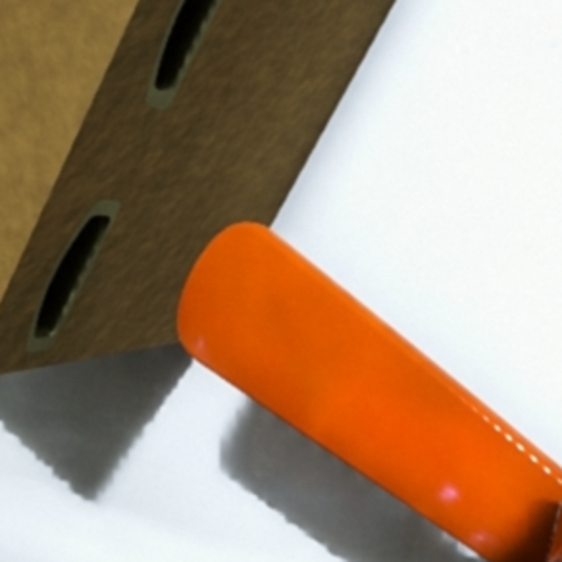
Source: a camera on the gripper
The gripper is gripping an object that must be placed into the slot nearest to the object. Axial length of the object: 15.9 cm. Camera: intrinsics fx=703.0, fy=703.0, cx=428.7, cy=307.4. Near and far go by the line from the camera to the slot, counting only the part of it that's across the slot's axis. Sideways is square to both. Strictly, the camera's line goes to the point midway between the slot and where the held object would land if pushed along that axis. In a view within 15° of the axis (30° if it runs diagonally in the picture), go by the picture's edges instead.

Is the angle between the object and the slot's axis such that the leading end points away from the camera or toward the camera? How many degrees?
0°
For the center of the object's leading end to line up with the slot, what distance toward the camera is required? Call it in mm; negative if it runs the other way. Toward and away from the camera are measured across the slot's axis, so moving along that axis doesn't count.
-6.7
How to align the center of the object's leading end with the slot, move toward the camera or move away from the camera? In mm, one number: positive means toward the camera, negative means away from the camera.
-6.7
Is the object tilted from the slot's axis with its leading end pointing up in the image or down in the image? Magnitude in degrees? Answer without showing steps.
1° down
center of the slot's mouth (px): [67, 278]
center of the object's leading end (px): [196, 270]
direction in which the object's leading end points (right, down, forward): [-0.80, -0.56, 0.21]
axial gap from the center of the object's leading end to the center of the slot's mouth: 19.5 mm
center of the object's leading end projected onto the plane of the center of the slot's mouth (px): [106, 199]
